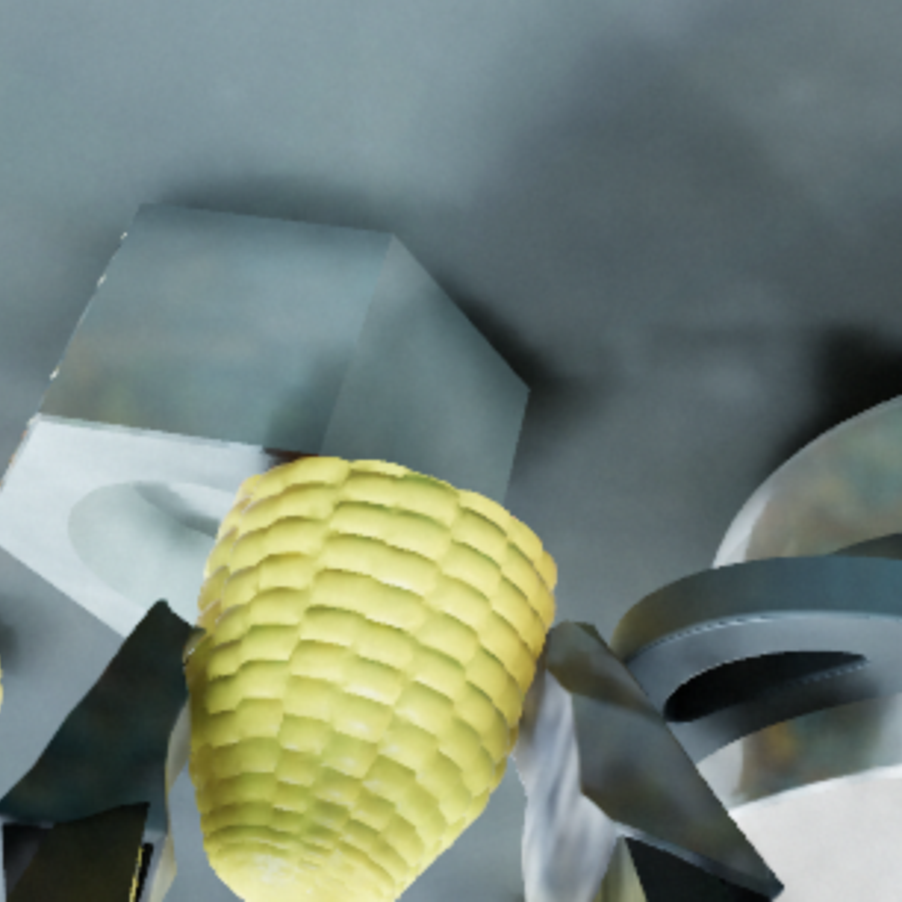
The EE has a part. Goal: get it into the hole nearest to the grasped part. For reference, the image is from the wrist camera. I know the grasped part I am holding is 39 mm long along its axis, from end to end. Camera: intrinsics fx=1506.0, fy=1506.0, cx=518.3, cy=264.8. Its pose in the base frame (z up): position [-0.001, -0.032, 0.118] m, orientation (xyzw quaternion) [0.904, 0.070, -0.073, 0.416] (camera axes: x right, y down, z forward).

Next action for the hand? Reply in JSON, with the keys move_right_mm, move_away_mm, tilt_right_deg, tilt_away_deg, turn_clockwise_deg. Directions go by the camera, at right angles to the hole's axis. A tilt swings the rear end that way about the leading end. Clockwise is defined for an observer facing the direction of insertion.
{"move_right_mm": -18.4, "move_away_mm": 24.9, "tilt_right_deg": 0, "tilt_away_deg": 0, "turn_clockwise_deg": 0}
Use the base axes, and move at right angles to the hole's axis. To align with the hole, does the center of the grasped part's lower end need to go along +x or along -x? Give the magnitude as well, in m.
-x, 0.0229 m
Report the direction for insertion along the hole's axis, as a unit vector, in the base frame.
[0.00, 0.00, -1.00]
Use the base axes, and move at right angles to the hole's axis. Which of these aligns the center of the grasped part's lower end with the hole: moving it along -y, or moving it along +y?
-y
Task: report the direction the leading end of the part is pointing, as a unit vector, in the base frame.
[0.00, 0.01, -1.00]
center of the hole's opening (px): [220, 569]
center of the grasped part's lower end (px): [393, 549]
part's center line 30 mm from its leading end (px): [319, 817]
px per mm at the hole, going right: 8.2
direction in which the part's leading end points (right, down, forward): [0.19, -0.75, 0.64]
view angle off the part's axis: 62 degrees
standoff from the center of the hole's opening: 0.0039 m
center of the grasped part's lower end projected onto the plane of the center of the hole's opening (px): [402, 518]
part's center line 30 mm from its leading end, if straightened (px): [318, 816]
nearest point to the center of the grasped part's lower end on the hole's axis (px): [209, 597]
